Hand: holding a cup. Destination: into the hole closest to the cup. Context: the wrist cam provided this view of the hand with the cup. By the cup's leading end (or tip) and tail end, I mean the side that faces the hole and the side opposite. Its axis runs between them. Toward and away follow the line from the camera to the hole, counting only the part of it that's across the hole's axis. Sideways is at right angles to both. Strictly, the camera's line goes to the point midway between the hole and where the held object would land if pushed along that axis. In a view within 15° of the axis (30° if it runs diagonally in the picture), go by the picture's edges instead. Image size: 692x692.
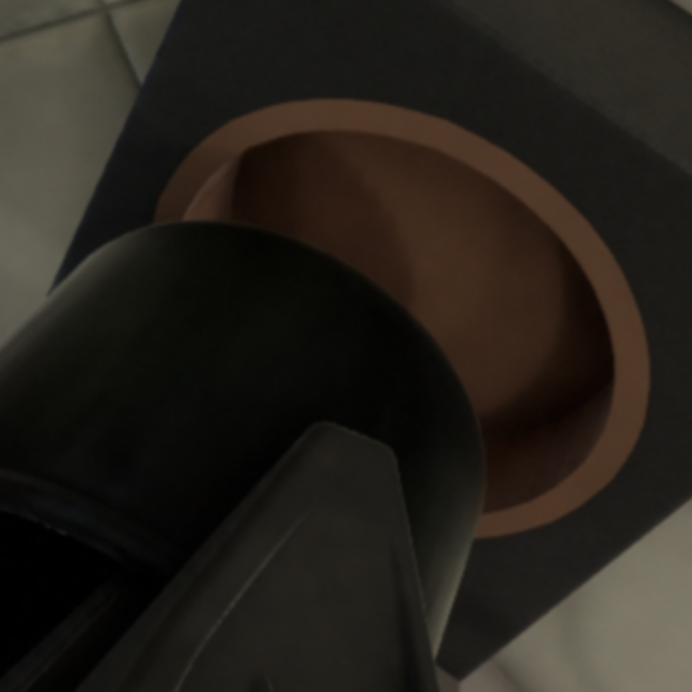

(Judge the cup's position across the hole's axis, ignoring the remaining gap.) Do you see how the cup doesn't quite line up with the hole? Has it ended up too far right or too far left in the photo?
It's ended up too far left.
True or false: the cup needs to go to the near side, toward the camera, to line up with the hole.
True
